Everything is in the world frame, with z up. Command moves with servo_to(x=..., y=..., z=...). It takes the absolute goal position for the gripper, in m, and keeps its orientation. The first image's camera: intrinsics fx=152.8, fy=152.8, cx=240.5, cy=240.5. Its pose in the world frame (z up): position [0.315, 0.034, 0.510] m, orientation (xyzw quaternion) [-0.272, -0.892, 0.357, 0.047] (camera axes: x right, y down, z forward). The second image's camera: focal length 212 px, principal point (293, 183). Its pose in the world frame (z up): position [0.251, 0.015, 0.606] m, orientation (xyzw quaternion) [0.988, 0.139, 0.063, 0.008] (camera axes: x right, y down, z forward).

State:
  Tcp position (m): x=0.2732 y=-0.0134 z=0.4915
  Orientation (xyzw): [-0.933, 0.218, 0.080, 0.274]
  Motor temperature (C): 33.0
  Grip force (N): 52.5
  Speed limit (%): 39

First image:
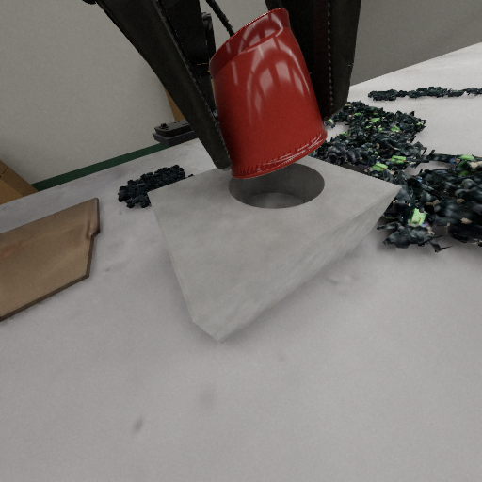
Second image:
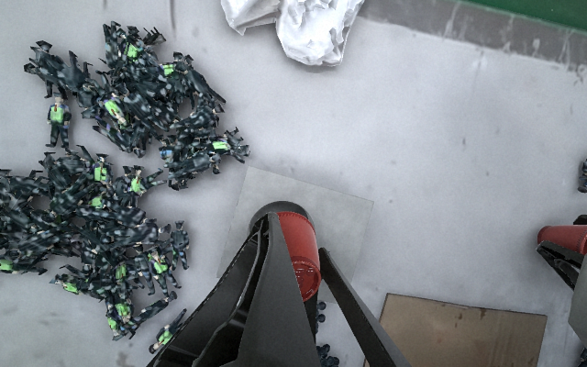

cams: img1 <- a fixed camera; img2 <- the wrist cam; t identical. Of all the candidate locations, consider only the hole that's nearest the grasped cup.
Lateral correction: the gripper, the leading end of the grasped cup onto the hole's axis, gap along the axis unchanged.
servo_to(x=0.2733, y=-0.0126, z=0.4915)
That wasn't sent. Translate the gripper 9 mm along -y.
servo_to(x=0.2732, y=-0.0224, z=0.4915)
